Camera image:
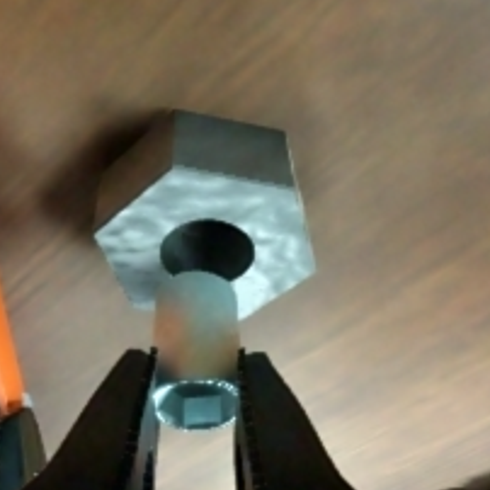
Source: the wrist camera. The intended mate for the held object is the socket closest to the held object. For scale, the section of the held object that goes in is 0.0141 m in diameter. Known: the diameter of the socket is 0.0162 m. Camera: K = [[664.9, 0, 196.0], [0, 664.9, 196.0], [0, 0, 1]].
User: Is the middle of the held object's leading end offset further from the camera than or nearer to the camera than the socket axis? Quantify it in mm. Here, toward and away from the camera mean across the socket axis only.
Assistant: further, 5.7 mm
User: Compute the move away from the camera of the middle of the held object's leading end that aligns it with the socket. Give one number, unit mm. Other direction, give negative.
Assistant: -5.7
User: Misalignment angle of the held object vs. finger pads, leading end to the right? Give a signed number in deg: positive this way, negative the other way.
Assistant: -1
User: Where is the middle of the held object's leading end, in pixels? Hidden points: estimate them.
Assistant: x=196, y=297
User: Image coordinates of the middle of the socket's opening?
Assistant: x=207, y=254
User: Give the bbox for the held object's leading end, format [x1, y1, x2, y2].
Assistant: [155, 269, 237, 324]
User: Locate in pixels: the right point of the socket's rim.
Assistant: x=255, y=253
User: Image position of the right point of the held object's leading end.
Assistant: x=237, y=297
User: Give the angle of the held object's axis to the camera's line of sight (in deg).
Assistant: 48°
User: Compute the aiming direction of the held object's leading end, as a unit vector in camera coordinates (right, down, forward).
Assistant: [0.00, -0.63, 0.78]
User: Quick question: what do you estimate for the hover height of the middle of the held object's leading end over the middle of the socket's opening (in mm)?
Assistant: 4.7 mm
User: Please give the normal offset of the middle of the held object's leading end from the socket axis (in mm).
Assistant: 6.0 mm
